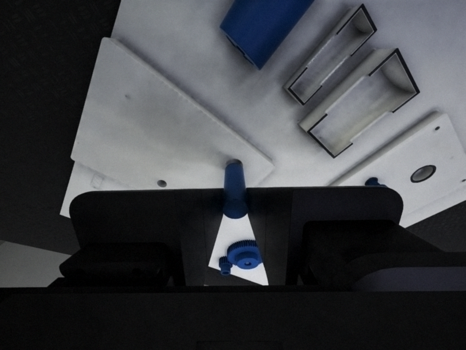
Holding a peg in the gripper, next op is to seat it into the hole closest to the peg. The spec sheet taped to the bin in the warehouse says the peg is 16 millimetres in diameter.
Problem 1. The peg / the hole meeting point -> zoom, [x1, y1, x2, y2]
[180, 140, 280, 240]
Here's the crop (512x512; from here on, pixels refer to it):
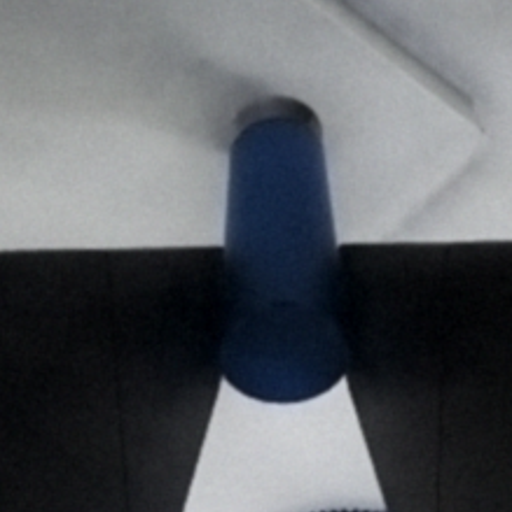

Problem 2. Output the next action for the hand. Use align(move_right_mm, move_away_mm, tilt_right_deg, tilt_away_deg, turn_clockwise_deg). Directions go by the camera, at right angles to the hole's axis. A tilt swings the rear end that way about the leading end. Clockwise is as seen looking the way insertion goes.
align(-0.1, 2.3, 0, 5, 0)
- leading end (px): (277, 159)
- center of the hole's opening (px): (275, 137)
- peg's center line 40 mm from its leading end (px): (282, 310)
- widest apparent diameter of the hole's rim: 94 px
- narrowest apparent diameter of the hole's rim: 78 px
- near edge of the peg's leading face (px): (275, 116)
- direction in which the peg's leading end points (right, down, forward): [-0.01, -0.50, 0.87]
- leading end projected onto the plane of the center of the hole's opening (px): (275, 126)
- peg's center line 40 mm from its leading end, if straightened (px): (285, 332)
